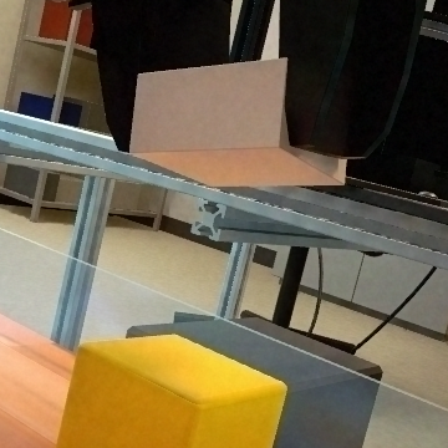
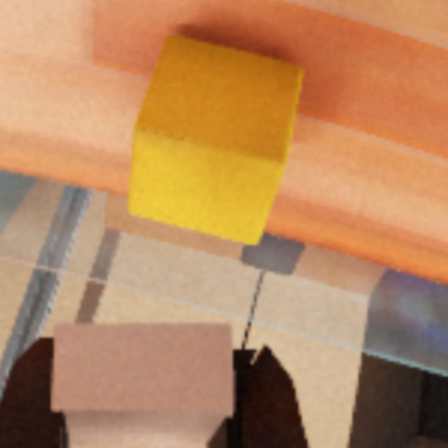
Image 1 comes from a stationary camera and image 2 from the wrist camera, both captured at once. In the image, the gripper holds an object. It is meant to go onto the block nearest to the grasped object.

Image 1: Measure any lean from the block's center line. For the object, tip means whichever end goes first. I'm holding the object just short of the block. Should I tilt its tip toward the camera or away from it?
Away from the camera.
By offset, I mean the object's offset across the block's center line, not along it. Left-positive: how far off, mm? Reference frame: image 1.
-1 mm
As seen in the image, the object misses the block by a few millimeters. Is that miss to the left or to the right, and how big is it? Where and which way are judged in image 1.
To the right, 1 mm
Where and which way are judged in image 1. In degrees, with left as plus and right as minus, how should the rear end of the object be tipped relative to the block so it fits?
-8°
